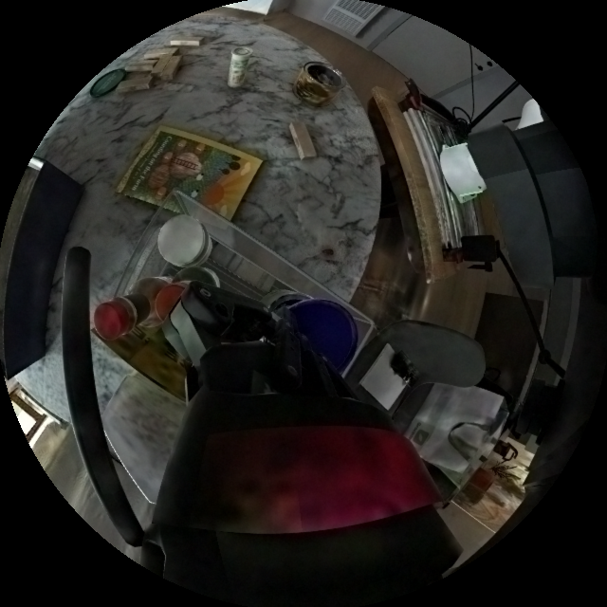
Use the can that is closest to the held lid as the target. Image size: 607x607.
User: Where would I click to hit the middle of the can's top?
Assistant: (295, 327)
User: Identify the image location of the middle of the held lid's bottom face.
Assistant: (312, 343)
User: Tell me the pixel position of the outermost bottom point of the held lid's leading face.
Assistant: (310, 380)
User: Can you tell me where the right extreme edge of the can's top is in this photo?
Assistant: (326, 324)
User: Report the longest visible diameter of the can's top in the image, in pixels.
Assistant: 69
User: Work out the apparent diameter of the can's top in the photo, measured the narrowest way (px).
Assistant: 63
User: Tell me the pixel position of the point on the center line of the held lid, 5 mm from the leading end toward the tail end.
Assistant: (314, 345)
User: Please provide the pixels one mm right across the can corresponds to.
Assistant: 0.8
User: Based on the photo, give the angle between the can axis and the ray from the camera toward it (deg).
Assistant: 24
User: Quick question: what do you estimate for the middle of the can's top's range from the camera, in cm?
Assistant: 26.3 cm
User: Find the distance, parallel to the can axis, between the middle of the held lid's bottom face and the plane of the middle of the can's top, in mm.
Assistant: Unclear from this far: roughly 57 to 85 mm. A closer look would settle it.
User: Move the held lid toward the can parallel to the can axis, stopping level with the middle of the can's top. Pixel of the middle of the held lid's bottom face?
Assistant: (289, 325)
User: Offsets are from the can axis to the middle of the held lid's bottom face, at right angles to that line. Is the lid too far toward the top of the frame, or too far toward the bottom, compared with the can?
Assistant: Too far toward the top
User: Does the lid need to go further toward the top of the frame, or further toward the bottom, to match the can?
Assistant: Further toward the bottom
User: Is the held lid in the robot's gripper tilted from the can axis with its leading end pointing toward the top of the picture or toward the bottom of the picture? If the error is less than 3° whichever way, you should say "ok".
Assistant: Up
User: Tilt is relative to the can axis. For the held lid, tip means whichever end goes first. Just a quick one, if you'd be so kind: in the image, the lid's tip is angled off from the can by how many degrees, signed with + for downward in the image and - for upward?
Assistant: -6°
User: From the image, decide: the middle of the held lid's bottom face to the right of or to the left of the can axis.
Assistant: Left
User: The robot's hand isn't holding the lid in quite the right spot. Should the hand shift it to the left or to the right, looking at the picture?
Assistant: It should shift it to the right.
